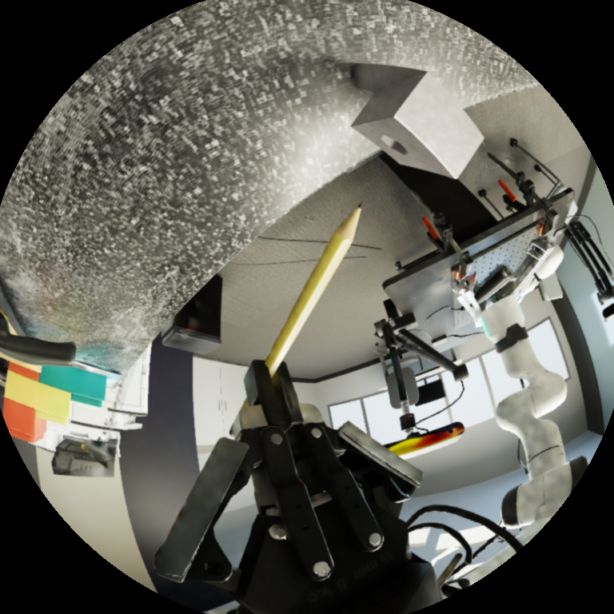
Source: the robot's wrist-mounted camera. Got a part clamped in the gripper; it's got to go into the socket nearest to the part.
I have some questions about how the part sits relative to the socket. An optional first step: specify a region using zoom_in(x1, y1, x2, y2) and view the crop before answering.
zoom_in(290, 110, 460, 280)
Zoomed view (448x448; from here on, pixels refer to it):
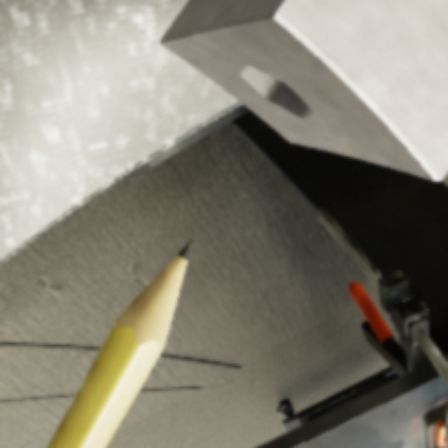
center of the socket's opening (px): (276, 92)
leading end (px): (193, 239)
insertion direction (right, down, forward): [0.50, -0.70, -0.51]
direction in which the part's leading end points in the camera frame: [0.43, -0.76, -0.48]
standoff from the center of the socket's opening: 24 mm
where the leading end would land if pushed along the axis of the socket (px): (289, 101)
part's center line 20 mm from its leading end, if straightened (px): (114, 354)

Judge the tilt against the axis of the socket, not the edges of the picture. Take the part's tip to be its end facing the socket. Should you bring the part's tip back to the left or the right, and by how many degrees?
The right, 5°
